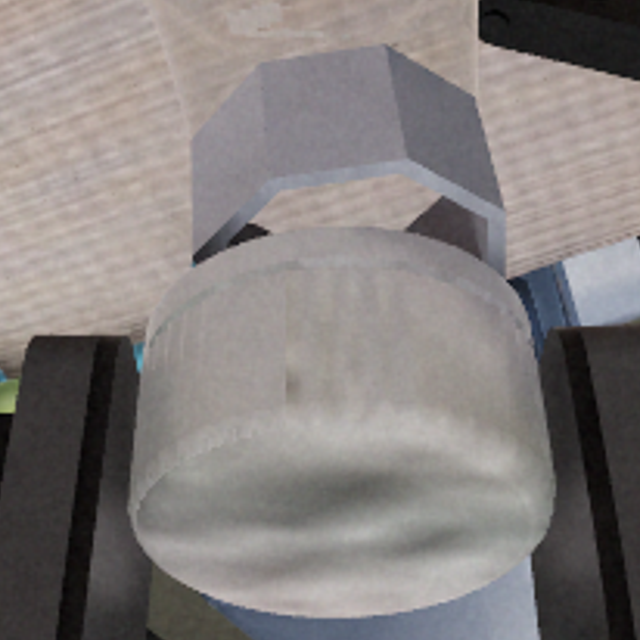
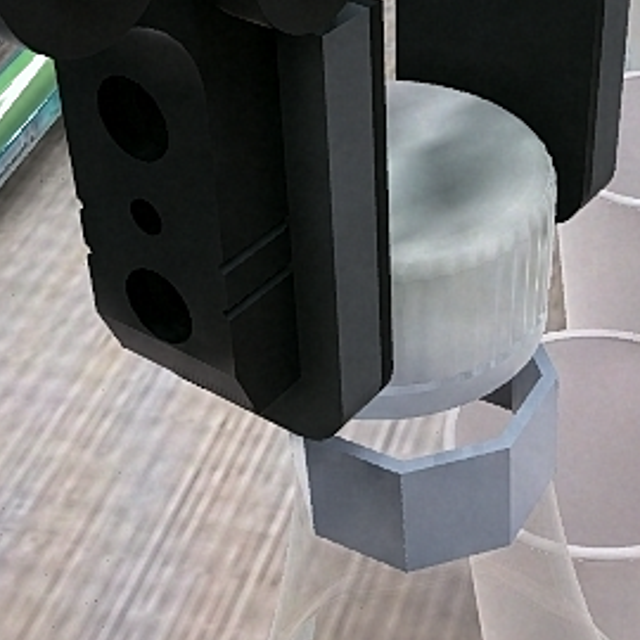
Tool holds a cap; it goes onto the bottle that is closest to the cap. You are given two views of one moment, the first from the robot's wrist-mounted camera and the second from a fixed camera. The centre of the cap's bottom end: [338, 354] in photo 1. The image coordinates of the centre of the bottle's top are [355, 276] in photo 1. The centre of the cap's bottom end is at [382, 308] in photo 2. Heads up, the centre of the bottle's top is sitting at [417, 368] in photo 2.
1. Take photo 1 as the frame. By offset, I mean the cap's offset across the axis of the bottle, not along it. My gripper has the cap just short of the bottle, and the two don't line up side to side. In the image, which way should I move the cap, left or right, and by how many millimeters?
Right, 2 mm
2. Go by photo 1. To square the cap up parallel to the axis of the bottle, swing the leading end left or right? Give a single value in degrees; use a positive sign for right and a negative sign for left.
-4
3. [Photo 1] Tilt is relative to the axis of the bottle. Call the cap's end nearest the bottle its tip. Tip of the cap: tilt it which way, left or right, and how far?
4° to the left
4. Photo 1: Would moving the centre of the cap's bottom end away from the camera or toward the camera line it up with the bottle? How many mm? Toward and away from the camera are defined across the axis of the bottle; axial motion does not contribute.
Toward, 5 mm
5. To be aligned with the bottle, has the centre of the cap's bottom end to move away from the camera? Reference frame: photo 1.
No
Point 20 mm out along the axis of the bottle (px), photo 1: [384, 496]
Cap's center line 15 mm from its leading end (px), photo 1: [342, 518]
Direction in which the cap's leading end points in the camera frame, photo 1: [0.03, -0.74, 0.67]
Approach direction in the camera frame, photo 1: [-0.03, -0.74, 0.67]
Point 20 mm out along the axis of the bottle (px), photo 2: [408, 200]
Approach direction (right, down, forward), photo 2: [0.00, 0.80, 0.59]
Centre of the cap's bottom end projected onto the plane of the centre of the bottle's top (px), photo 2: [384, 338]
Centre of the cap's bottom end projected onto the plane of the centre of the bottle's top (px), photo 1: [334, 318]
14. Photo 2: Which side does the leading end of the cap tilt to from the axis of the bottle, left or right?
Left
